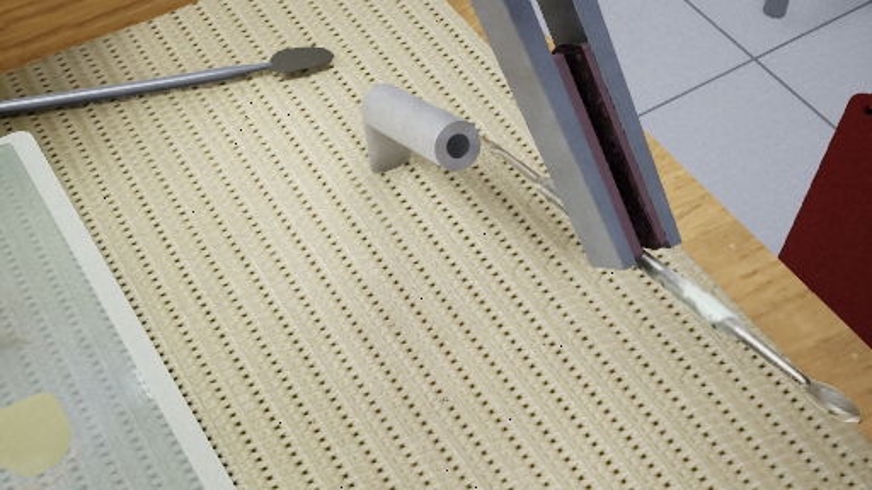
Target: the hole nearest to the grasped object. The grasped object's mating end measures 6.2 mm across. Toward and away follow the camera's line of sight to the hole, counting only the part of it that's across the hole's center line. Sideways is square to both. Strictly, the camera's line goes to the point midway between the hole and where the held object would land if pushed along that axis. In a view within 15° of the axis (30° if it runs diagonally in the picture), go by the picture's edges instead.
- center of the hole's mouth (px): (458, 146)
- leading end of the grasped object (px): (479, 136)
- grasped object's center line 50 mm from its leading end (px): (567, 202)
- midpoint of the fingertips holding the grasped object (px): (634, 251)
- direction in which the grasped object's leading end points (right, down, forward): [-0.45, -0.41, 0.79]
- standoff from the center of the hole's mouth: 2.03 cm
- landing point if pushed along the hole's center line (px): (451, 122)
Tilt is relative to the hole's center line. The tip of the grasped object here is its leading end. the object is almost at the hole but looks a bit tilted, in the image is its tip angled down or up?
its tip is angled up.
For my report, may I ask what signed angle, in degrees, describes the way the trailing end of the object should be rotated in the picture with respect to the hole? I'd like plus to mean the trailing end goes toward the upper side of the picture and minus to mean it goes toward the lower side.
+6°
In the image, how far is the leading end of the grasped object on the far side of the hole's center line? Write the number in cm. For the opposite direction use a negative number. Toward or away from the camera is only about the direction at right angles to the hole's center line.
-0.59
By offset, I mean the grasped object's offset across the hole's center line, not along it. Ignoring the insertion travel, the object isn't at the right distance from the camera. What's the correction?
Move it farther from the camera.
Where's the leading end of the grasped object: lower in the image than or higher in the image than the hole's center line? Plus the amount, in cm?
higher, 0.56 cm
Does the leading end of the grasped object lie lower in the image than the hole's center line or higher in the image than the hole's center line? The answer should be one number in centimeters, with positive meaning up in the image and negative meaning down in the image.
0.56
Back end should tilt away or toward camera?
toward
